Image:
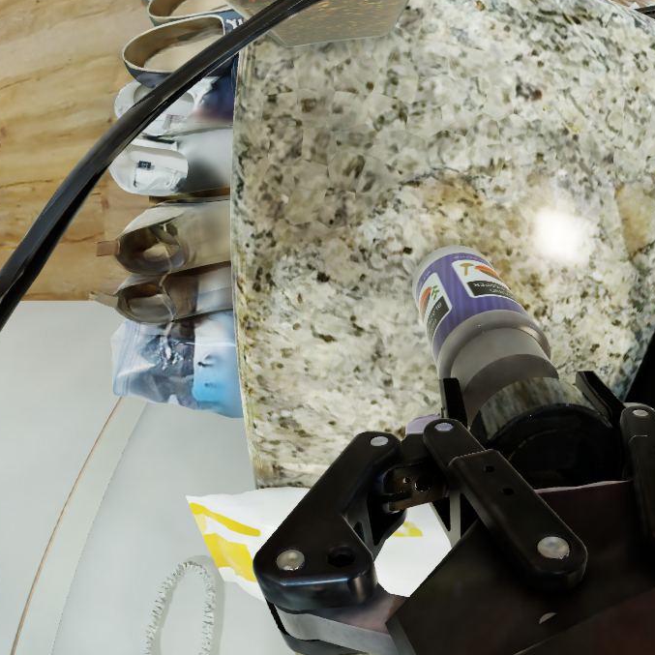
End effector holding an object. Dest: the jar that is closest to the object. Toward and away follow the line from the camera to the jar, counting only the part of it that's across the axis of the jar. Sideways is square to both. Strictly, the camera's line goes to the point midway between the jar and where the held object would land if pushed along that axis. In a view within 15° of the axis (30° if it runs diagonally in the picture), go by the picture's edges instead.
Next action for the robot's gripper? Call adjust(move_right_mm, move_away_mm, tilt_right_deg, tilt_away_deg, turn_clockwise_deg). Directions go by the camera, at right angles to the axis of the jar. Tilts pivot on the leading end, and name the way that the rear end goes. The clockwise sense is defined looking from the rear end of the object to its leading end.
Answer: adjust(-0.6, 0.0, 0, 17, 0)
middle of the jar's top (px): [512, 398]
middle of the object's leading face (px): [534, 440]
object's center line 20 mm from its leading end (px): [550, 472]
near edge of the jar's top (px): [493, 361]
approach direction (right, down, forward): [-0.17, -0.54, 0.82]
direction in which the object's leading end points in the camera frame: [-0.04, -0.31, 0.95]
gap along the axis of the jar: 23 mm
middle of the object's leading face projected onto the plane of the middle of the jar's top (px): [513, 398]
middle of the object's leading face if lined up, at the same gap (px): [533, 441]
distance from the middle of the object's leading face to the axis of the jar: 1 mm
